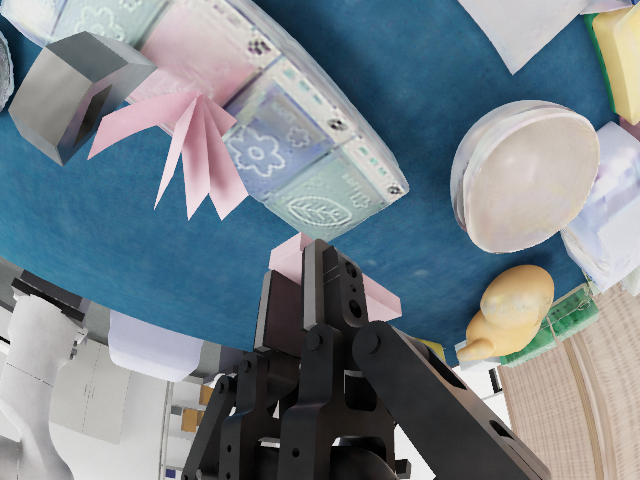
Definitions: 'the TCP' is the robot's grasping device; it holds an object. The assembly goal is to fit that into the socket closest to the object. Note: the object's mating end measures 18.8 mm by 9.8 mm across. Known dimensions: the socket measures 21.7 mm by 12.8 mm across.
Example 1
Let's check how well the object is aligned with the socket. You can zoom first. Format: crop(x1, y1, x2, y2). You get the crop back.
crop(0, 0, 380, 380)
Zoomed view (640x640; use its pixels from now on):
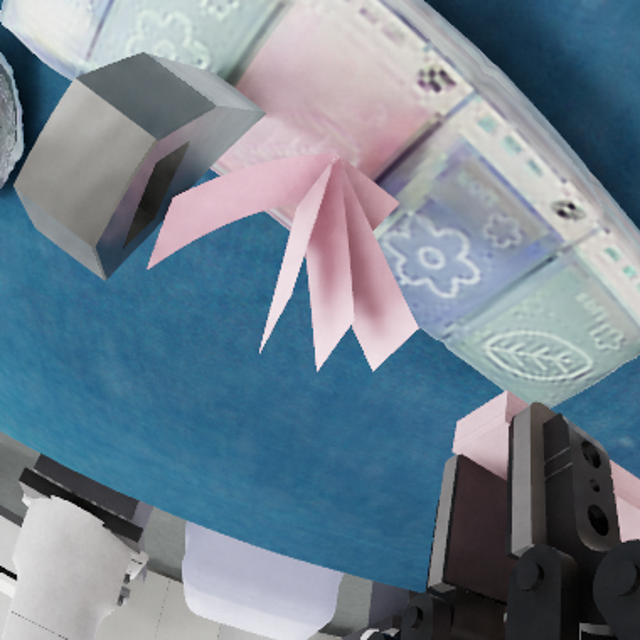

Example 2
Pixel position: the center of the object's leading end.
[479, 421]

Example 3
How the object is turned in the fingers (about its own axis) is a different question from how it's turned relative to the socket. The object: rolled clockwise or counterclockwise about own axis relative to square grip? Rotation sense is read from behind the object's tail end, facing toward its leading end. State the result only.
counterclockwise

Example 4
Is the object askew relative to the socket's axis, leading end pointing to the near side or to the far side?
far side

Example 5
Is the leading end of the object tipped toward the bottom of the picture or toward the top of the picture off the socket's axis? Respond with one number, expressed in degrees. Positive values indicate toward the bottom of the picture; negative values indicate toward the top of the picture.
1.4

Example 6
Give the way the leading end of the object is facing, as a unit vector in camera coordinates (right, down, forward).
[-0.69, -0.48, -0.55]

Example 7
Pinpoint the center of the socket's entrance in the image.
[155, 193]

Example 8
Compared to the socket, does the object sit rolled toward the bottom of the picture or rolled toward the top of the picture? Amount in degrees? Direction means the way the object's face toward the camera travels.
6.0 degrees down

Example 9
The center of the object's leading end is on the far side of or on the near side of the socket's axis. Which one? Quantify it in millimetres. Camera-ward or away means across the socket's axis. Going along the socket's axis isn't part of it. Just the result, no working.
2 mm to the near side

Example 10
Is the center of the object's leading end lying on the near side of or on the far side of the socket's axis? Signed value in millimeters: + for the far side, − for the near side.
-2

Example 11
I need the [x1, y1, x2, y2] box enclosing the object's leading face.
[452, 389, 507, 451]

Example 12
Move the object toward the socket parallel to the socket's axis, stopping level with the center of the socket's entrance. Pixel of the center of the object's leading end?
[151, 195]

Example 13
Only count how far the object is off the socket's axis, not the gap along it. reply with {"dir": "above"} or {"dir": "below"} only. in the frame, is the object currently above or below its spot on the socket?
{"dir": "below"}

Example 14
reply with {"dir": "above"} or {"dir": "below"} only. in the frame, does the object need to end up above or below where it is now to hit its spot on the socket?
{"dir": "above"}

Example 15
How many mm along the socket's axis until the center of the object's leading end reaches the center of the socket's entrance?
88 mm

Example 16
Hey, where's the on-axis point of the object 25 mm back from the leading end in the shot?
[550, 464]

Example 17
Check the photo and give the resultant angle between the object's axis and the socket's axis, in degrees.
3.1
